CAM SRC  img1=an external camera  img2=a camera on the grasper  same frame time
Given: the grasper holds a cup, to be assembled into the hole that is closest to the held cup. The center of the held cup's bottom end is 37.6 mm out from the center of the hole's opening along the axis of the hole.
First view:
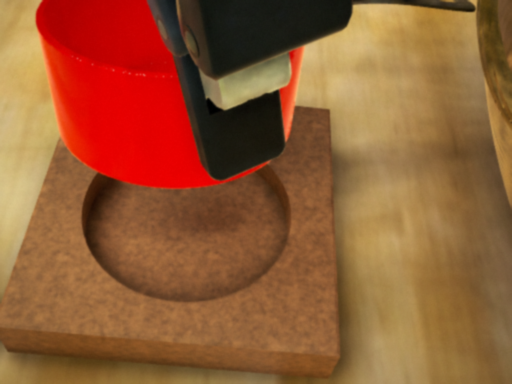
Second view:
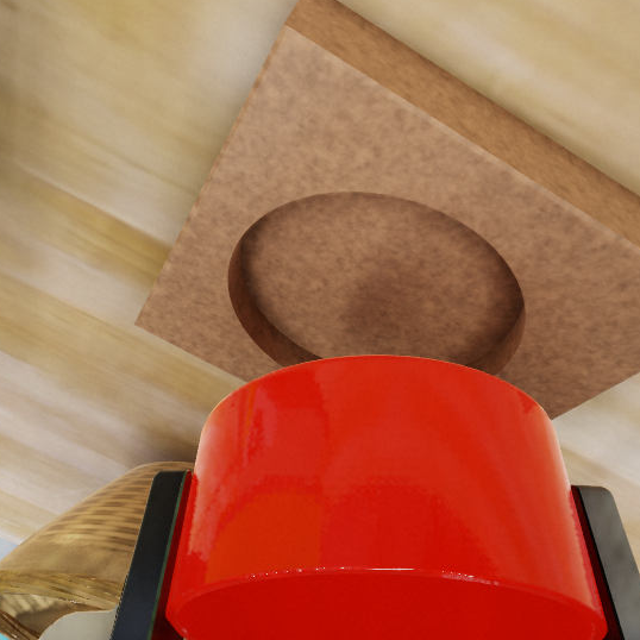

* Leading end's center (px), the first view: (177, 119)
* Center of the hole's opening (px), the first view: (188, 208)
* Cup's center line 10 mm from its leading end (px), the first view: (176, 91)
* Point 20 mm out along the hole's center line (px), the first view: (189, 172)
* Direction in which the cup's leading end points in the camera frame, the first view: [-0.08, 0.76, 0.64]
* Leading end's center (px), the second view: (373, 448)
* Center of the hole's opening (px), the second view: (368, 313)
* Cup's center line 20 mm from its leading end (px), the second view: (375, 546)
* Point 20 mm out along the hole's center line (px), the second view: (352, 376)
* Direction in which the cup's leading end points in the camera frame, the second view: [0.05, -0.77, 0.64]
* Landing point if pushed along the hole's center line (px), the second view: (399, 316)
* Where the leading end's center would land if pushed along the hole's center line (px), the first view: (178, 193)

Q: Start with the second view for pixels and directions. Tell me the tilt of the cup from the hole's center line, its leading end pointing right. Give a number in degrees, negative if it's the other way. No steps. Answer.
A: -11.8

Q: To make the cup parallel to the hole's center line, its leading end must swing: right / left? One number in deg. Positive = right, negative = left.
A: 11.8

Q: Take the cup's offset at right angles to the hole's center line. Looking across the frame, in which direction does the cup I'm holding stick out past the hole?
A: To the right.

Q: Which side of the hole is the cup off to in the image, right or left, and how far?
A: Right, 7.7 mm

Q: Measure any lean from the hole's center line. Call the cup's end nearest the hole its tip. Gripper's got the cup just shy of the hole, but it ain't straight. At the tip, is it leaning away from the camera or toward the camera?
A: Toward

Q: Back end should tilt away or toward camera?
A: toward

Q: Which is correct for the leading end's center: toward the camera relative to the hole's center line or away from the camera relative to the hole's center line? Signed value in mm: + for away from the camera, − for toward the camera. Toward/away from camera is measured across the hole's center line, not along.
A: -1.6

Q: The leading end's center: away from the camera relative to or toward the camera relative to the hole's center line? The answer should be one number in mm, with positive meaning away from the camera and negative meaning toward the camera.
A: -1.6

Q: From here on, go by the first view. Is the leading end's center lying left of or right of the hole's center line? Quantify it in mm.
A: 3.8 mm left

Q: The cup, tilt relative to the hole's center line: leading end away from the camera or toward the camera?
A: Toward

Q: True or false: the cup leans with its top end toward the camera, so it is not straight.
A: False
